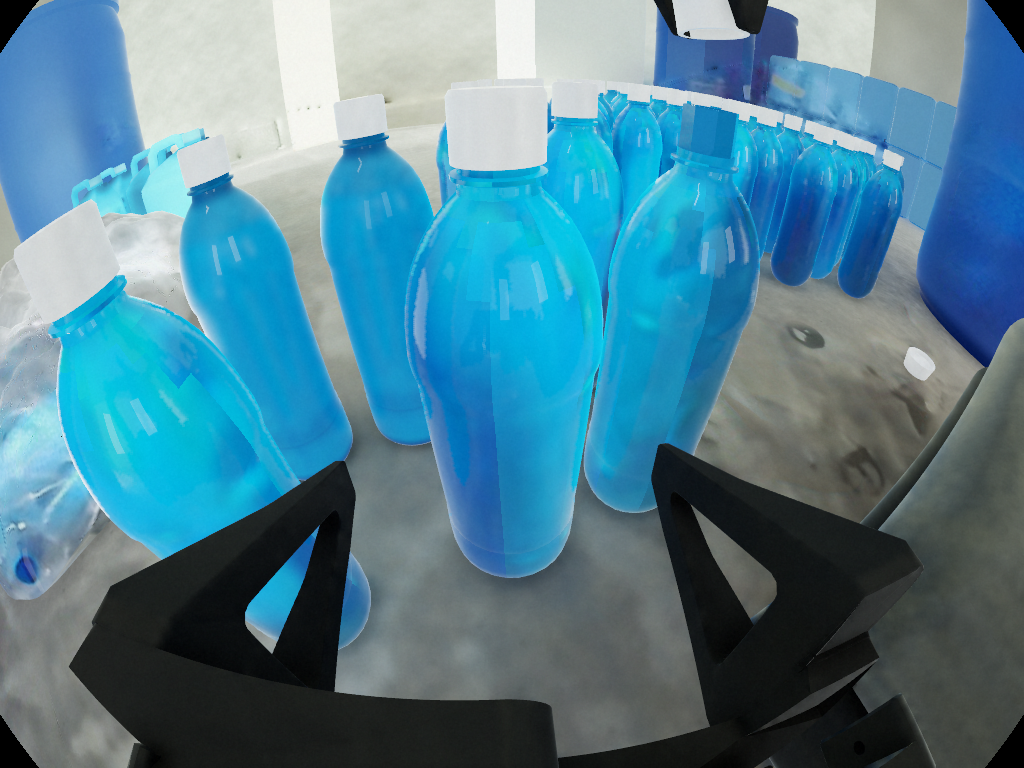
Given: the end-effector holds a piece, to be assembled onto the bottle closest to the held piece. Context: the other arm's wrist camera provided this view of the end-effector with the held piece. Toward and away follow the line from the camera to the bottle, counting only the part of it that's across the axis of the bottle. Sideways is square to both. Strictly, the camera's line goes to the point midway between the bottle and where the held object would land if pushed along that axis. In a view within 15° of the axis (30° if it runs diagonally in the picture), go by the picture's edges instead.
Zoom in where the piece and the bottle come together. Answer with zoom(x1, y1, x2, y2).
zoom(590, 0, 780, 190)
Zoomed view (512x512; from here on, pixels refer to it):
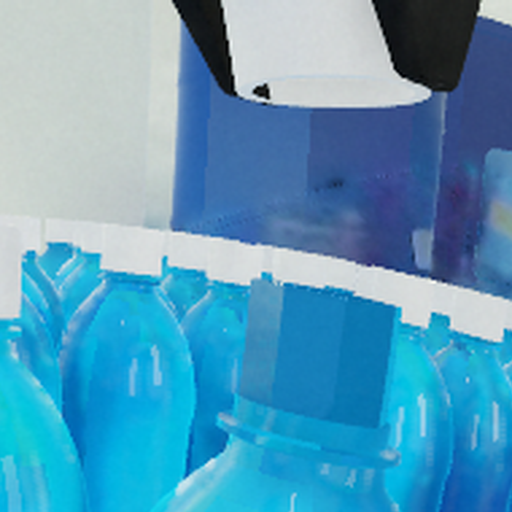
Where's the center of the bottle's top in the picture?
(328, 291)
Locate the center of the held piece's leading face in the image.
(333, 92)
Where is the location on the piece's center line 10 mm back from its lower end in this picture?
(325, 34)
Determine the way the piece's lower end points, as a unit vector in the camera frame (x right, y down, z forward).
[0.16, 0.81, 0.57]
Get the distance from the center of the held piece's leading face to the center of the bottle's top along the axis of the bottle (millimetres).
34.1 mm
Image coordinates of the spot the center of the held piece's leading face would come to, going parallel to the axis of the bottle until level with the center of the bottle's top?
(316, 289)
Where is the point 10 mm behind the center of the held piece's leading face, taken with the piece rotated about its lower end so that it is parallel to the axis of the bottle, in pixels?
(336, 35)
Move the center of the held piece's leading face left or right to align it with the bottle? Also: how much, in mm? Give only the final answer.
Right, 1.9 mm
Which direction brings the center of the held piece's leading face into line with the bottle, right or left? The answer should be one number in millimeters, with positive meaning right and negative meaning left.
+1.9
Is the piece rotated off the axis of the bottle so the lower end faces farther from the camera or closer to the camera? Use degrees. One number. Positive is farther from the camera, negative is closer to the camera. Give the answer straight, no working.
-3
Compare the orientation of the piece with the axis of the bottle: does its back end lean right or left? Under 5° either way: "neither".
Left
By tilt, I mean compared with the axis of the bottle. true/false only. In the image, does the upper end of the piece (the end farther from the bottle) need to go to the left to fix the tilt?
false
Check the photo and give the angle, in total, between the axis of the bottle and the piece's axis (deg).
10°
